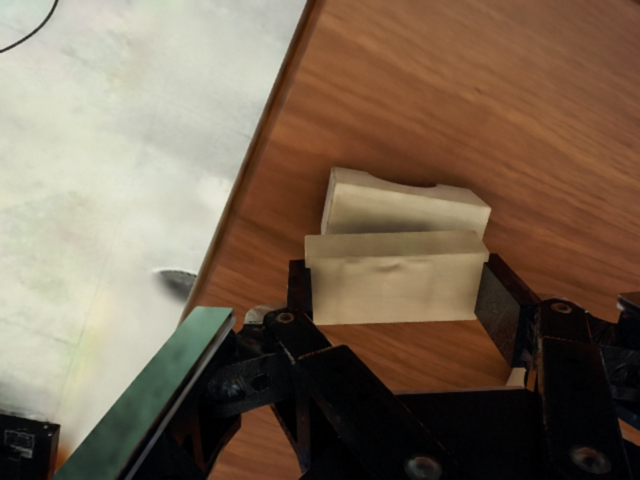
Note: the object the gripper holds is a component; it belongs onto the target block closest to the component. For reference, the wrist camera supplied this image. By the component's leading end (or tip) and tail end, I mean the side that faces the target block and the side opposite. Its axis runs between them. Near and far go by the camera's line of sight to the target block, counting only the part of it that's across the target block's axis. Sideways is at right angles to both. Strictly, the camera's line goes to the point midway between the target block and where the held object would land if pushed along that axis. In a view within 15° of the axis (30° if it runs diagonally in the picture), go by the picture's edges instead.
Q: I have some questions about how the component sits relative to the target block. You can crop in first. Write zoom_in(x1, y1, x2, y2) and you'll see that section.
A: zoom_in(190, 110, 540, 460)
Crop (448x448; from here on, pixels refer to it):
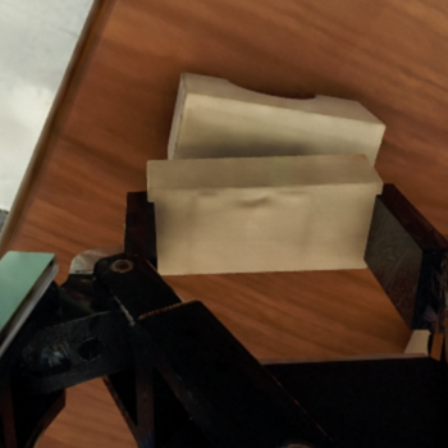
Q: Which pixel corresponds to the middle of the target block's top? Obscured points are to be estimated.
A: (276, 153)
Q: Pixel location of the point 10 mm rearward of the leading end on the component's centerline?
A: (259, 220)
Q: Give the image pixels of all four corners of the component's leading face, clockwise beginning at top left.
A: (146, 159), (366, 152), (351, 235), (149, 242)
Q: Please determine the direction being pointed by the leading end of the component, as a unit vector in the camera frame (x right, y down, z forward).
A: [-0.03, -0.52, 0.86]
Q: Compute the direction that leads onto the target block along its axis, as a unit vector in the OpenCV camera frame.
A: [-0.02, -0.36, 0.93]
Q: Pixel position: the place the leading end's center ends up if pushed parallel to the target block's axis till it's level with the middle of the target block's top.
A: (246, 179)
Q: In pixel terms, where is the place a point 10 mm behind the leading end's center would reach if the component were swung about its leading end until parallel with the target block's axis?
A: (259, 214)
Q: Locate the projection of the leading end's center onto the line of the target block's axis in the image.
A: (286, 170)
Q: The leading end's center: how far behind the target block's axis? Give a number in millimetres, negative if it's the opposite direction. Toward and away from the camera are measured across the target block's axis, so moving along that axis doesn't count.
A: 4.0
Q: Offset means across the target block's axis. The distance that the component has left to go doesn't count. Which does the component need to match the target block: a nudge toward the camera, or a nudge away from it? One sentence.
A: It needs a nudge toward the camera.
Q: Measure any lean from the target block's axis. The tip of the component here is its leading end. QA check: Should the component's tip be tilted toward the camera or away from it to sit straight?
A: The tip should be tilted 10° away from the camera.
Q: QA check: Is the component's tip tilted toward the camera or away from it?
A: The tip is tilted 10° toward the camera.
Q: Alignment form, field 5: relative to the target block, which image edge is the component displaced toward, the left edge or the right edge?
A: Left edge
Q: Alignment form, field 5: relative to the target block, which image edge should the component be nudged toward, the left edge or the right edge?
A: Right edge
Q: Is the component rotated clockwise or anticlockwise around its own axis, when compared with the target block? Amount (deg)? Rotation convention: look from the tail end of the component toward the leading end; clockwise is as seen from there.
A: 11° anticlockwise
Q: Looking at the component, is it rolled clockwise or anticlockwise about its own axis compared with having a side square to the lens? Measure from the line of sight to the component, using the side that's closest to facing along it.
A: clockwise
